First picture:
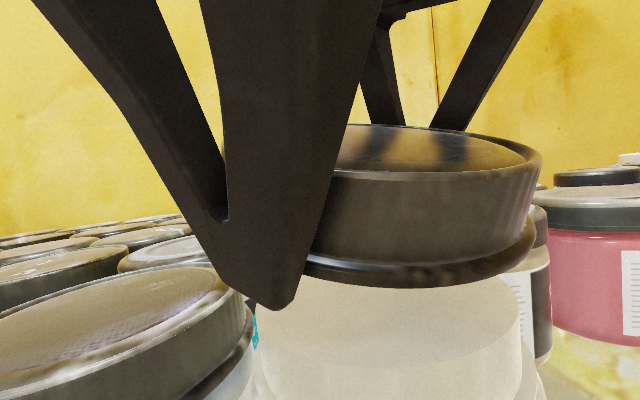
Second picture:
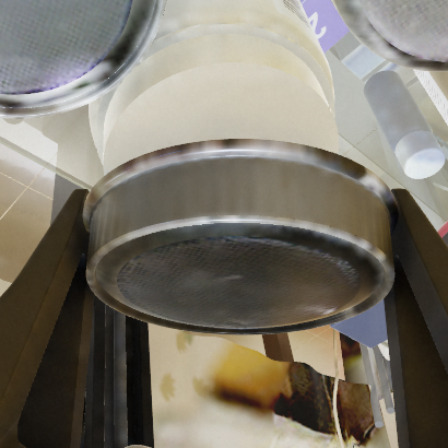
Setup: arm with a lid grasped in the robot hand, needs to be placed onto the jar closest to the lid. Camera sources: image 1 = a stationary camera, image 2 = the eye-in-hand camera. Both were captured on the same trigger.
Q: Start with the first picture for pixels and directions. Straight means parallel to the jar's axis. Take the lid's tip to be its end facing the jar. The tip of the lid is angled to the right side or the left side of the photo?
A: It is angled to the left side.
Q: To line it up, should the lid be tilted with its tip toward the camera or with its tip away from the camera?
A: Tilt it 15° with its tip toward the camera.
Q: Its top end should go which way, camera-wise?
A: Away from the camera.
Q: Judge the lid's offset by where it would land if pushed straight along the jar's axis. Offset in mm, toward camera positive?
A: -1 mm
